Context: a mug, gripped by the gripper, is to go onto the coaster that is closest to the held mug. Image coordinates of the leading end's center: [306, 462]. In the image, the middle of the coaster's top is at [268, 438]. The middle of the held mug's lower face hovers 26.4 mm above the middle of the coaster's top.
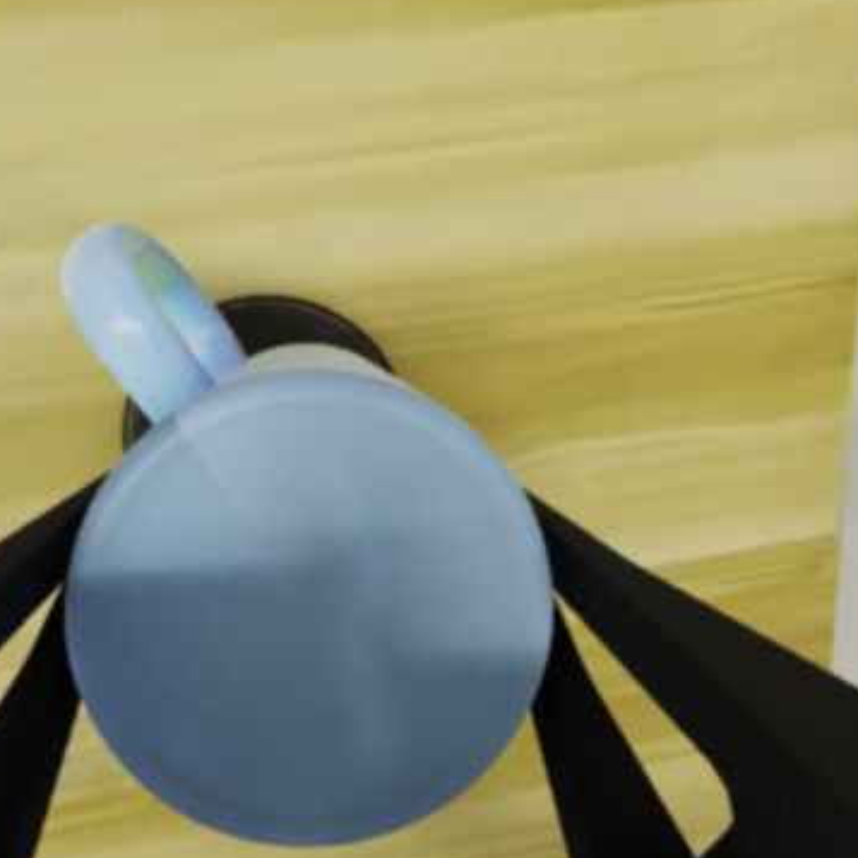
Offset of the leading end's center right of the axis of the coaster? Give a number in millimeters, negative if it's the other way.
12.9
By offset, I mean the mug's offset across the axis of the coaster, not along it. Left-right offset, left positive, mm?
-12.9 mm
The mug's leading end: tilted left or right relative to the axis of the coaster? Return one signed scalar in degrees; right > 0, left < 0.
3.2
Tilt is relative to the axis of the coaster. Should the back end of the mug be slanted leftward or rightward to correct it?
It should be slanted rightward.
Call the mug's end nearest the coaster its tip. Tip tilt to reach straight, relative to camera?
7.5° toward the camera.
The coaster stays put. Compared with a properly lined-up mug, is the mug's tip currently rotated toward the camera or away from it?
The tip is rotated 7.5° away from the camera.
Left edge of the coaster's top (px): [122, 454]
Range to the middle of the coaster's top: 20.0 cm
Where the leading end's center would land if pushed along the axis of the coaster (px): [301, 436]
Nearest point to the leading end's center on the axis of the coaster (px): [268, 465]
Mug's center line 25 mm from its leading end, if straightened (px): [313, 496]
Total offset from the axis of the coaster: 12.9 mm
